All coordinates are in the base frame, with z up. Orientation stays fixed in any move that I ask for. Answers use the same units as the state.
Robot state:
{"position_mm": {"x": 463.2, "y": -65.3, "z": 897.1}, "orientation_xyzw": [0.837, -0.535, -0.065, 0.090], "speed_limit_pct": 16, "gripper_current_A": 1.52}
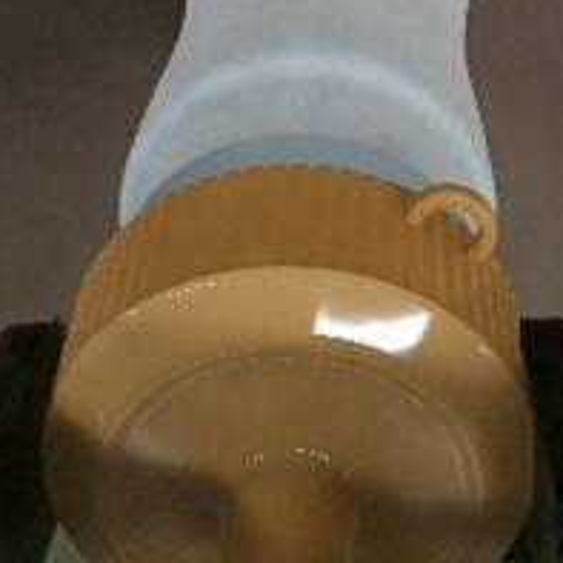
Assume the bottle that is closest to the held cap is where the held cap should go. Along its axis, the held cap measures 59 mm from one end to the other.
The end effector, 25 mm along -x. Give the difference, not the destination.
{"x": -25.0, "y": 0.0, "z": 0.0}
